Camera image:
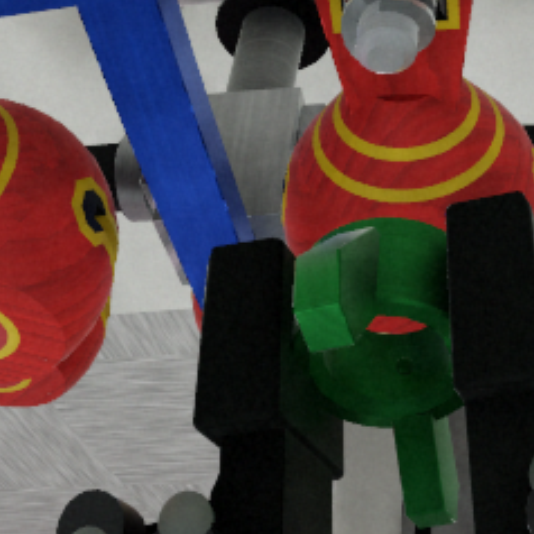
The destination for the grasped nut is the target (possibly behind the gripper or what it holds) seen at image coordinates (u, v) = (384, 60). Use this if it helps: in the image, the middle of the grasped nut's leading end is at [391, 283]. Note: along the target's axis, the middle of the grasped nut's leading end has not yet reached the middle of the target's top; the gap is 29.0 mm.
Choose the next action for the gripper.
Tilt the grasped nut's tail end 9° away from the camera, pivoting on its leading end. Move the grasped nut 0.003 m left and 0.002 m toward the camera. Then guide it straight on.
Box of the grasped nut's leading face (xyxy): [299, 213, 483, 345]
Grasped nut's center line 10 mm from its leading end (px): [386, 360]
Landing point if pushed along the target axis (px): [408, 77]
